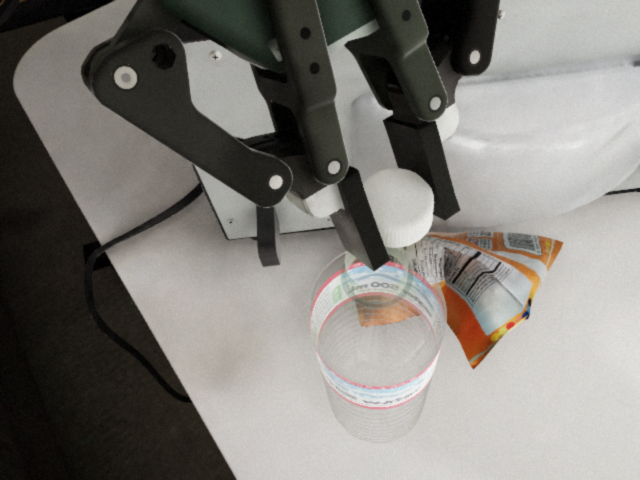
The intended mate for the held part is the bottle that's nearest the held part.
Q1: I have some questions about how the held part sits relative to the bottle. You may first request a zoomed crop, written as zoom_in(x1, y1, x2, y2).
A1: zoom_in(290, 140, 510, 360)
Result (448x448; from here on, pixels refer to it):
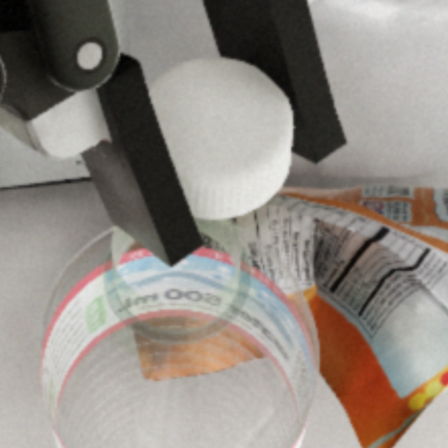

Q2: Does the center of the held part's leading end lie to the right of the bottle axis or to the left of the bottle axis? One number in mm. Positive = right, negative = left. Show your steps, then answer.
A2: Bottom at x=212, y=152, bottle at x=176, y=273
Gap along the axis ≈ 22.4 mm
Pushed straight on, it lands at x=209, y=215
Its miss has a component of 31.2 px right
Scale that way ≈ 5.18 px/mm
Offset = 31.2 / 5.18 = 6.0 mm
So: 6.0

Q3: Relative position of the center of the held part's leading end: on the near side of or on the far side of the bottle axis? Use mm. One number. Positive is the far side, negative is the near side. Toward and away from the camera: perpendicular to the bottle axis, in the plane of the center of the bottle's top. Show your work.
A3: Bottom at x=212, y=152, bottle at x=176, y=273
Gap along the axis ≈ 22.4 mm
Pushed straight on, it lands at x=209, y=215
Its miss has a component of 58.7 px to the far side
Scale that way ≈ 4.51 px/mm
Offset = 58.7 / 4.51 = 13.0 mm
So: 13.0
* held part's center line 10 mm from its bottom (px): x=213, y=120
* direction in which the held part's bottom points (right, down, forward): [0.10, 0.51, 0.85]
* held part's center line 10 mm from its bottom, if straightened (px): x=214, y=120
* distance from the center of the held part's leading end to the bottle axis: 14.3 mm
